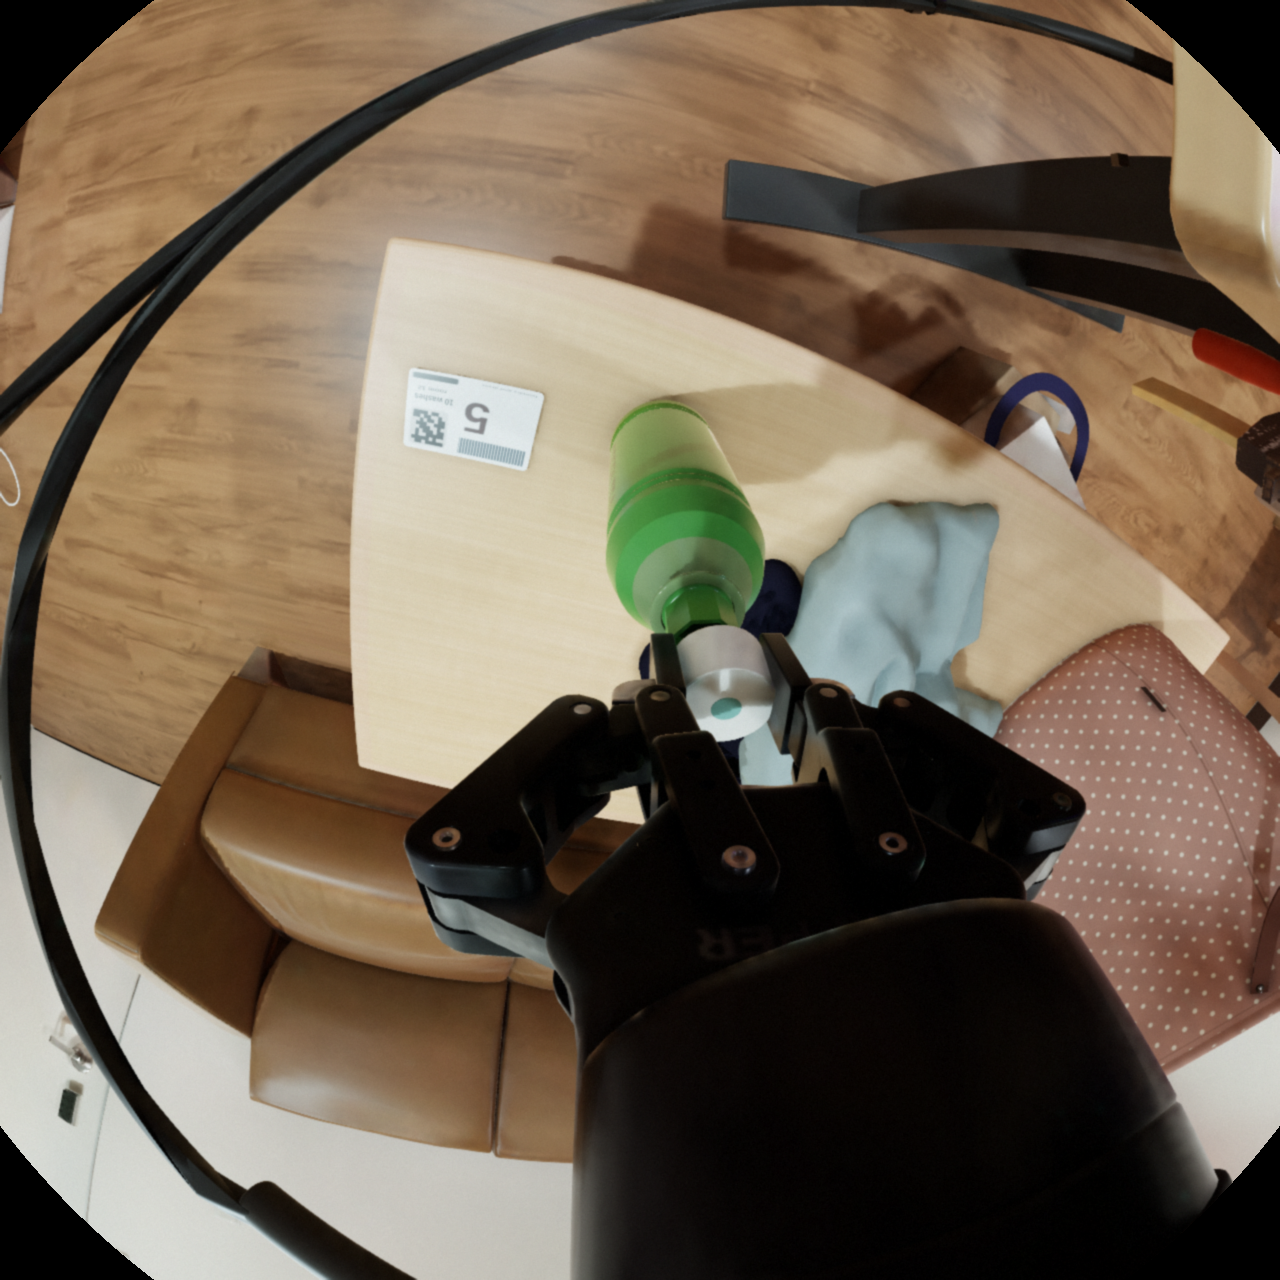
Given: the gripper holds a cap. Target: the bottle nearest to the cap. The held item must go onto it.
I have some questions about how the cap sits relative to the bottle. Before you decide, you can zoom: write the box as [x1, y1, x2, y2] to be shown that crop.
[630, 570, 780, 720]
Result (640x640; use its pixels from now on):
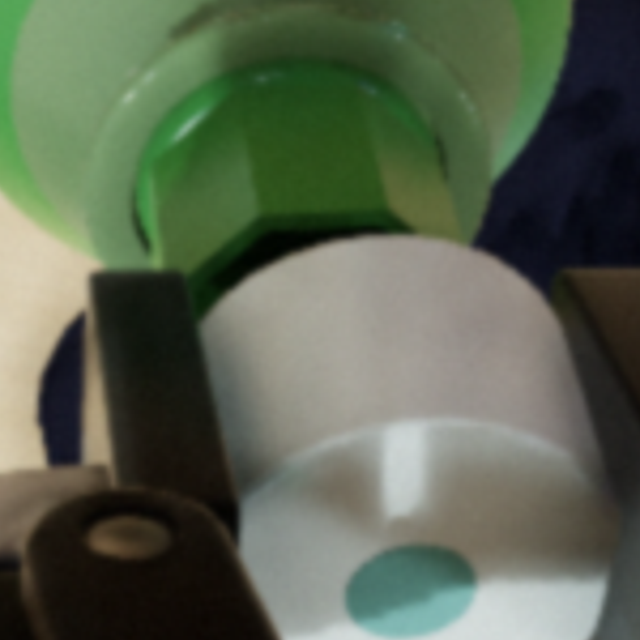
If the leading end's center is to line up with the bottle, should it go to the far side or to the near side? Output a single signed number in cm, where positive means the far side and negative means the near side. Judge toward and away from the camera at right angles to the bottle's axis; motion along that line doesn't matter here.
-0.16
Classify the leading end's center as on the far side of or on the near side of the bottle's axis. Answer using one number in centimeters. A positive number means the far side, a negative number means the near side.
0.16
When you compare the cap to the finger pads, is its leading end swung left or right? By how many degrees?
0°
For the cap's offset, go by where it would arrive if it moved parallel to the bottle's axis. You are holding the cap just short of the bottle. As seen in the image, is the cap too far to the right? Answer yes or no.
Yes
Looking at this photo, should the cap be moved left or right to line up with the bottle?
It should be moved left.
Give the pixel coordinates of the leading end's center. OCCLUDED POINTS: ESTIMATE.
[369, 391]
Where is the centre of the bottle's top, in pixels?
[318, 336]
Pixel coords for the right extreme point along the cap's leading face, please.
[567, 350]
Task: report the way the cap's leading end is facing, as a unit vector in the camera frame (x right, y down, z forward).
[-0.04, -0.62, 0.78]
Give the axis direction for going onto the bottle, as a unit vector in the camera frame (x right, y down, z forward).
[-0.03, -0.62, 0.79]
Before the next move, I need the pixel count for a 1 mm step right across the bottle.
13.3
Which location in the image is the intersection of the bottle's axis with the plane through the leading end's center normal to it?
[327, 383]
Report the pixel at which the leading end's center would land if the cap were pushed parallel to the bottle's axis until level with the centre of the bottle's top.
[358, 344]
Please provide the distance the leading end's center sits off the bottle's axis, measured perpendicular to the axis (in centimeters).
0.33
